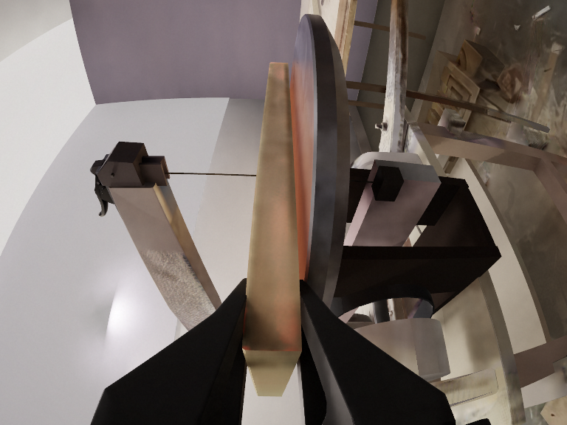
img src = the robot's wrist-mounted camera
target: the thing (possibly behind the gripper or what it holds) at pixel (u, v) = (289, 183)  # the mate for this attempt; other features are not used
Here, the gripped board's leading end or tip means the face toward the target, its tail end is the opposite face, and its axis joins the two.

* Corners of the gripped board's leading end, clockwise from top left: (288, 62), (301, 348), (281, 400), (281, 172)
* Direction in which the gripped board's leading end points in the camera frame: [1.00, 0.03, 0.04]
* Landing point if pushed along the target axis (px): (288, 207)
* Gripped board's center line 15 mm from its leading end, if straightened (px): (265, 206)
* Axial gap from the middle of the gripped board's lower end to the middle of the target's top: 2.5 mm
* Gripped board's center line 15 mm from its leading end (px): (265, 206)
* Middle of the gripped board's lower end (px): (285, 207)
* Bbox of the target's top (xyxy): [280, 13, 314, 353]
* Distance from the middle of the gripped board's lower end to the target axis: 17.6 mm
